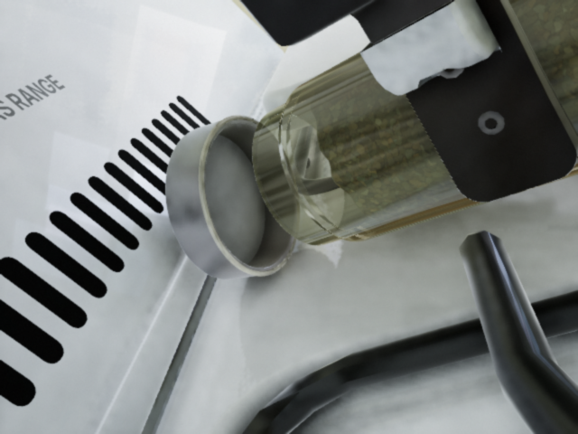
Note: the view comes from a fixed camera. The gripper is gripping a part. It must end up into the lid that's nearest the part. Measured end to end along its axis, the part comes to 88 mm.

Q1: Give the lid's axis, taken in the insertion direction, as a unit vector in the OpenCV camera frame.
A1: [-0.83, 0.16, 0.53]
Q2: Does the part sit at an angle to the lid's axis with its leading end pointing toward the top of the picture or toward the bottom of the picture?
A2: Down
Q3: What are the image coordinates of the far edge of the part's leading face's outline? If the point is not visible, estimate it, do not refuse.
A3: [340, 167]
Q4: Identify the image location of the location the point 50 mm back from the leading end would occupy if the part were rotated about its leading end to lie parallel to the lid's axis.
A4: [482, 134]
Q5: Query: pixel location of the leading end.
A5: [302, 176]
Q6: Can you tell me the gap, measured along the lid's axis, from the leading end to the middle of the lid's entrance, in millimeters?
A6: 12 mm
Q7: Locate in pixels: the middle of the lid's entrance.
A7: [255, 194]
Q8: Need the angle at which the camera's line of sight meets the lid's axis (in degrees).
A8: 55°
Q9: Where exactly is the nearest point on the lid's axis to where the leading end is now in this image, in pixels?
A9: [290, 186]
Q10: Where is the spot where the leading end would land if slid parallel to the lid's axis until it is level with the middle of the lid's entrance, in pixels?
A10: [268, 184]
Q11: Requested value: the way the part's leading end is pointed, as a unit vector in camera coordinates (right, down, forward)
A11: [-0.73, 0.28, 0.62]
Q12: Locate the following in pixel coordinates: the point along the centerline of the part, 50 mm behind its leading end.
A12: [467, 105]
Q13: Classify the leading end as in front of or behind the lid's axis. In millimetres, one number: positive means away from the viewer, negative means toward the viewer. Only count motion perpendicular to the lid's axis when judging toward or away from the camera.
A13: 8
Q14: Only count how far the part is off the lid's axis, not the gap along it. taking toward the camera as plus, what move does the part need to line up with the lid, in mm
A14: +8 mm
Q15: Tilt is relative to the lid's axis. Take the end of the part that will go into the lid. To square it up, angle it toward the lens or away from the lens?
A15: Toward the lens
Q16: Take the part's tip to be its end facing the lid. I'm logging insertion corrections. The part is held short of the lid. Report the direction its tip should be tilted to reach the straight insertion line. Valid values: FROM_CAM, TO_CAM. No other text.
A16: TO_CAM
